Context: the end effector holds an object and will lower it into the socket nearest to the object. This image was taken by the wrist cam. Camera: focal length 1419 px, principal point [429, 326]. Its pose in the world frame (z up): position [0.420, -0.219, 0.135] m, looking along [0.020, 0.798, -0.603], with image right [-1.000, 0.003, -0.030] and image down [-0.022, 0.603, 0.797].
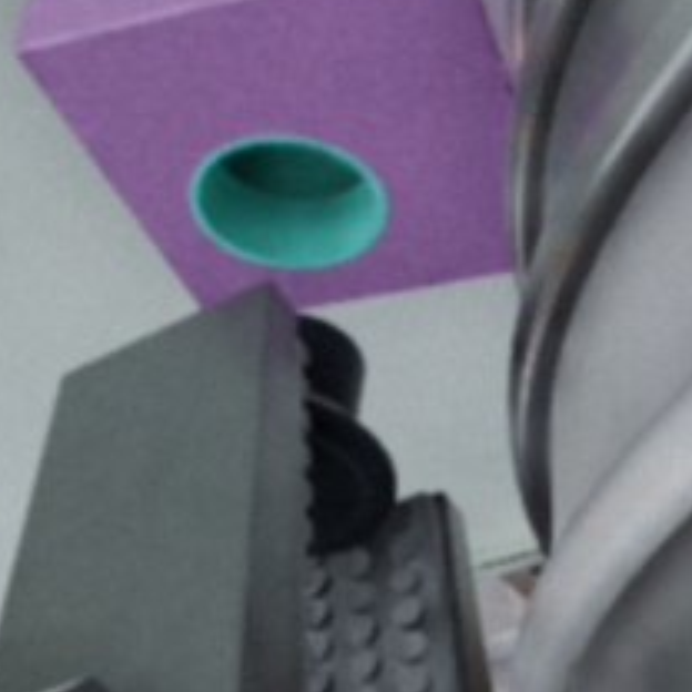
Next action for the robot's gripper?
Tilt the object's back end 6° away from the viewer, pivoting on its leading end. Move the object 2.2 mm to the left. Then guide it straight in.

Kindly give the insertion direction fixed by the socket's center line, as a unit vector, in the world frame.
[0.00, 0.00, -1.00]

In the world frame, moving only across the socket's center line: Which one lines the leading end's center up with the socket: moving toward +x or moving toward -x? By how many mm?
2.2 mm +x

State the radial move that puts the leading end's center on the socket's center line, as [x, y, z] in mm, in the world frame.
[2.2, -0.3, 0.0]

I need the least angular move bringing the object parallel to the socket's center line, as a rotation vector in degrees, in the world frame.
[-7, -1, 0]

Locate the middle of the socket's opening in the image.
[287, 205]

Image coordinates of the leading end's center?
[289, 363]

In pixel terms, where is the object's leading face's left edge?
[212, 352]

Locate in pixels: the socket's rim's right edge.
[376, 216]

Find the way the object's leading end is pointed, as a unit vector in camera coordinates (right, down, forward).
[0.05, -0.72, 0.69]

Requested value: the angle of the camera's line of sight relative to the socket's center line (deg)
49

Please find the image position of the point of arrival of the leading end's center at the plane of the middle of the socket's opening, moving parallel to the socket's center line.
[306, 207]

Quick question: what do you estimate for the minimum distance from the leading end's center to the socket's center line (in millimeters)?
2.2

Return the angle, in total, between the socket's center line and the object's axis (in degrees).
7
